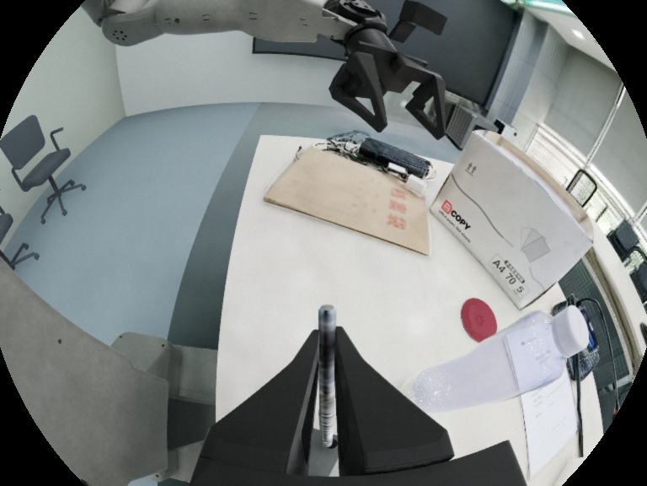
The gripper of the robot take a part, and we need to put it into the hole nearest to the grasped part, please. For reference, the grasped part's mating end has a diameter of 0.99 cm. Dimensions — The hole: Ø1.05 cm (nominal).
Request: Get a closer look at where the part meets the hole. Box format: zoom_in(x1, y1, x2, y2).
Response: zoom_in(280, 386, 380, 486)
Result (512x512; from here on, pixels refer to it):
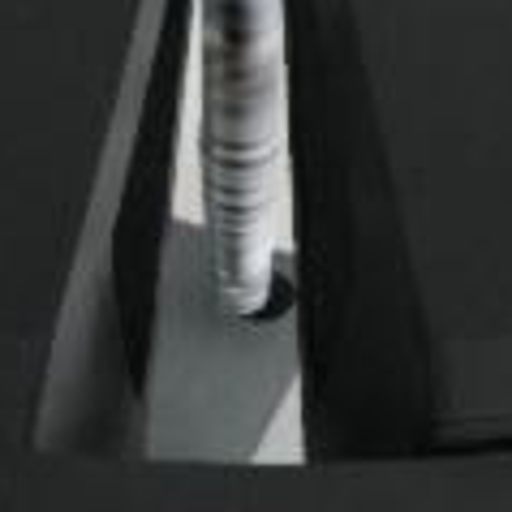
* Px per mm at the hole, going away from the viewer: 4.8
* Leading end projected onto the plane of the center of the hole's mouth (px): (240, 321)
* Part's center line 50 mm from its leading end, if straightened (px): (228, 111)
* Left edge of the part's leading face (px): (210, 296)
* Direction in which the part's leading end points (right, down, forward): [0.00, 0.97, 0.23]
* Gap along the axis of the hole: 9 mm
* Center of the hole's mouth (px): (262, 295)
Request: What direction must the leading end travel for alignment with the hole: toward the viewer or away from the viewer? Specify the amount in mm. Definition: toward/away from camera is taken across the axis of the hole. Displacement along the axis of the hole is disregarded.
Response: Away, 5 mm
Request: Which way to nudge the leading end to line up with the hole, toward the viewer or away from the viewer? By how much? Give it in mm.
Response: Away, 5 mm
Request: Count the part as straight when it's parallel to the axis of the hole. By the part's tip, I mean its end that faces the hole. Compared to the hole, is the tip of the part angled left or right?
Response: Left.
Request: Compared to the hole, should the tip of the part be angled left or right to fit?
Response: Right.
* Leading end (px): (238, 296)
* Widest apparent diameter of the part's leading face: 57 px
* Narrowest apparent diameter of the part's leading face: 44 px
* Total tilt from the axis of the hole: 3 degrees
